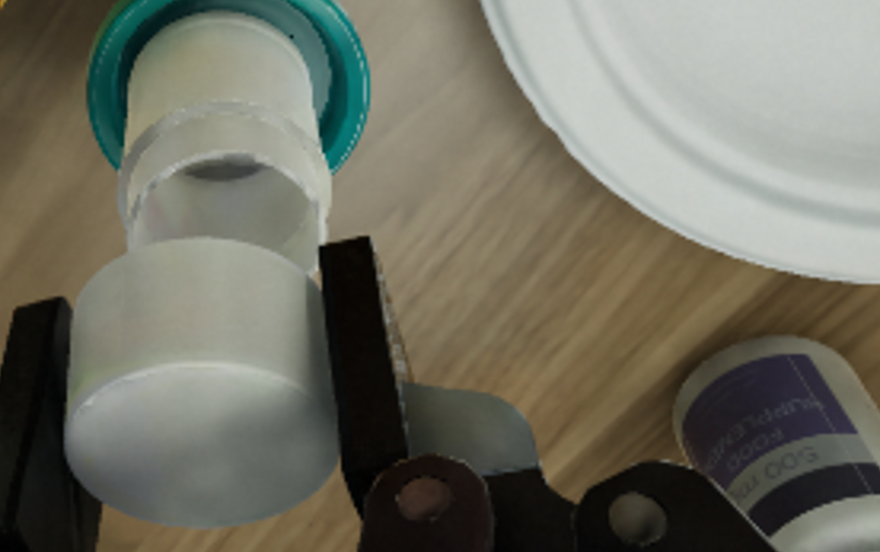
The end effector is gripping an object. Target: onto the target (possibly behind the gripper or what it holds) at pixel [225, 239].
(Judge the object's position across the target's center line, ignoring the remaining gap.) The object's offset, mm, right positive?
-3.5 mm

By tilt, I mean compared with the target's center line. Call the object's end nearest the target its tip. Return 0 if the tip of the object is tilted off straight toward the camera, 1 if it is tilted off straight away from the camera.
0

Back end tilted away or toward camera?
away

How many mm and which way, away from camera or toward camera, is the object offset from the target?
5.3 mm toward the camera.
